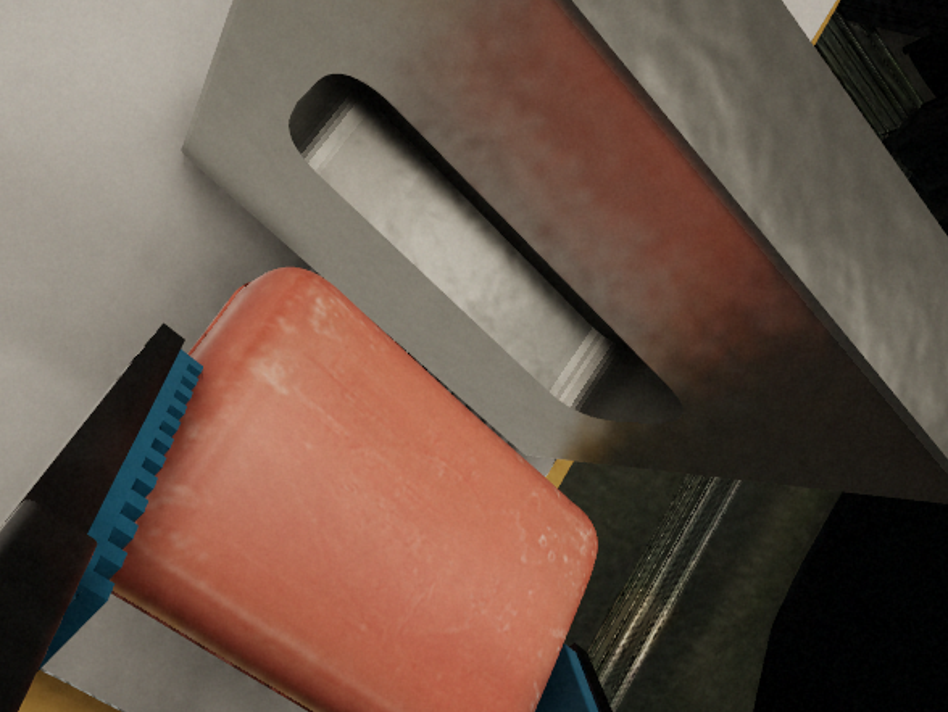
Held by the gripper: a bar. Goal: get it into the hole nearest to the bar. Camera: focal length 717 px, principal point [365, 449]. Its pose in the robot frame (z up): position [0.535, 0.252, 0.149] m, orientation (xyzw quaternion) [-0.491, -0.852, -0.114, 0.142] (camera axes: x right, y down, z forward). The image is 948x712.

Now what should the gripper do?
Swing the bar's back end 5° left and 12° farther from the camera, pivoting on its leading end. Roll it 2° counterclockwise, as seen from its back end. Move the bar 5.7 mm left and 9.7 mm closer to the camera. Then guide it straight in.
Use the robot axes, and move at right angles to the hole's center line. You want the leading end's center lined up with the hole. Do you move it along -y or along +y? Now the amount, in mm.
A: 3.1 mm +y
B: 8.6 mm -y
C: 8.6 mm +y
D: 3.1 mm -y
B
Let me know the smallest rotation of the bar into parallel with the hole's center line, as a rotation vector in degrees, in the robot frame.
[2, 13, -1]
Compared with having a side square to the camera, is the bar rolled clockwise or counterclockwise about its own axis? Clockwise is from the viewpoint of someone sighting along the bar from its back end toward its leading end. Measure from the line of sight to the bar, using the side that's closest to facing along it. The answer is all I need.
Clockwise
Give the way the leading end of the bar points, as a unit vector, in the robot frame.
[-0.97, 0.11, -0.23]
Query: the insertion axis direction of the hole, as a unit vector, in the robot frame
[-0.99, 0.12, 0.00]
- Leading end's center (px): [433, 408]
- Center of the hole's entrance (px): [486, 277]
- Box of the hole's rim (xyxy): [290, 74, 683, 423]
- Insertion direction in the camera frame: [0.57, -0.80, 0.17]
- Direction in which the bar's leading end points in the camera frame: [0.47, -0.80, 0.37]
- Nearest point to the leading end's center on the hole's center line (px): [415, 376]
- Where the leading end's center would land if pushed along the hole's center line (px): [498, 315]
